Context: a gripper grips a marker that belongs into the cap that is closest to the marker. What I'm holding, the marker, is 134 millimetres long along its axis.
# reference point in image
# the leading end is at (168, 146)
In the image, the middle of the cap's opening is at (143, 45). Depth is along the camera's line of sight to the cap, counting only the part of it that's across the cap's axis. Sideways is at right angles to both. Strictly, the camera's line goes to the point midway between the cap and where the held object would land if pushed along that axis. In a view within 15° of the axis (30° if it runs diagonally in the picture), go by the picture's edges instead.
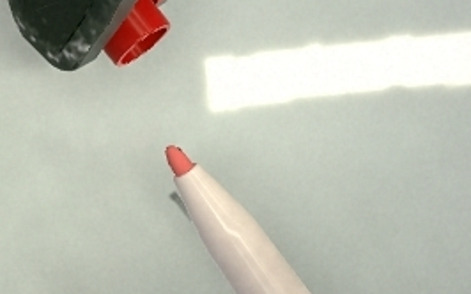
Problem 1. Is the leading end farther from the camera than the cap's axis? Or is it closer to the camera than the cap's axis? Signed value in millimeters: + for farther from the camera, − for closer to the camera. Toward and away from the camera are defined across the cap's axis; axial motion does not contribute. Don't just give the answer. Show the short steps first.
Leading end at (168, 146), cap at (143, 45)
Gap along the axis ≈ 15.3 mm
Pushed straight in, it lands at (103, 64)
Its miss has a component of 9.7 px closer to the camera
Scale that way ≈ 1.36 px/mm
Offset = 9.7 / 1.36 = 7.1 mm
Final answer: -7.1
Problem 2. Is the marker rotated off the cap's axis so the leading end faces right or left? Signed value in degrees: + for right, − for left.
3
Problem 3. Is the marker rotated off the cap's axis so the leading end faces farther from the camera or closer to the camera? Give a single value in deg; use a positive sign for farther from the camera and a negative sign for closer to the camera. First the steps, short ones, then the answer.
If it were straight, the marker would be seen about 84° from end-on
It's seen about 100° from end-on
Its back end leans 100 - 84 = 16° farther from the camera, so its leading end points closer to the camera
Final answer: -16
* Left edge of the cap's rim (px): (120, 63)
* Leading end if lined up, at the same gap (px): (206, 123)
